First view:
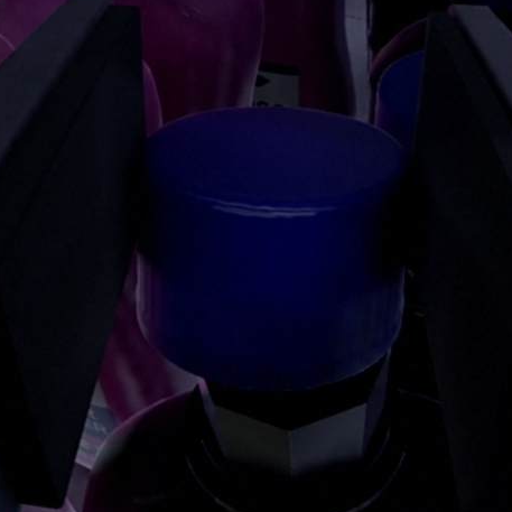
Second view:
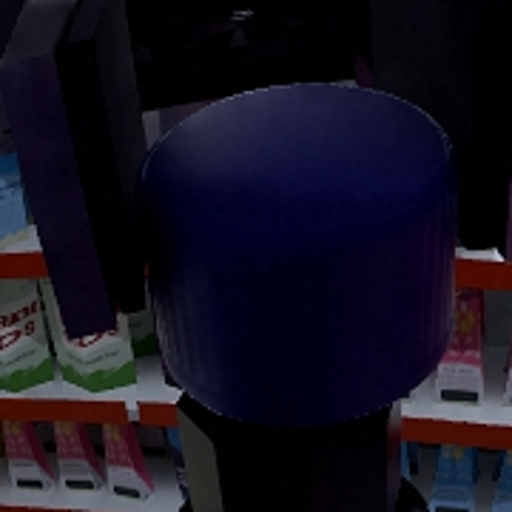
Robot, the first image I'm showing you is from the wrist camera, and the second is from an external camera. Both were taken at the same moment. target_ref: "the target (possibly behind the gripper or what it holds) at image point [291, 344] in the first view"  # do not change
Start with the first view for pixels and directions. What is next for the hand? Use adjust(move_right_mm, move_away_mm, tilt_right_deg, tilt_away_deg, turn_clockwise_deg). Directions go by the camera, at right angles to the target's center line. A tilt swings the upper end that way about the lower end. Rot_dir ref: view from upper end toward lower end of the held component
adjust(2.1, 0.3, -5, -16, 0)

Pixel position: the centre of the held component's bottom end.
(269, 308)

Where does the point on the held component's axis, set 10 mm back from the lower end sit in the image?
(272, 227)

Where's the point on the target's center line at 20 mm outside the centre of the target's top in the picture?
(285, 221)

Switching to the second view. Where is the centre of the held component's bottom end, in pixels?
(306, 317)

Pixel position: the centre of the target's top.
(289, 388)

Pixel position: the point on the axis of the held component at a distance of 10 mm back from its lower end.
(300, 236)

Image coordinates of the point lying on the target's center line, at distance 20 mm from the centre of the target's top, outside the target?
(280, 198)

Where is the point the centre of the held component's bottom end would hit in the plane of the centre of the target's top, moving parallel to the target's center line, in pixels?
(309, 383)

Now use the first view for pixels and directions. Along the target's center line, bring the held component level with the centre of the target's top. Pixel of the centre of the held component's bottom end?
(272, 347)

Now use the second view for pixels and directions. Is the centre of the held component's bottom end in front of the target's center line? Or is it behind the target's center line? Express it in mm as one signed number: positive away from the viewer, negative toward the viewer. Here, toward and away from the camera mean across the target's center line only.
1

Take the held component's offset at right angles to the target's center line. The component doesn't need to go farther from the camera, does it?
No, it doesn't.
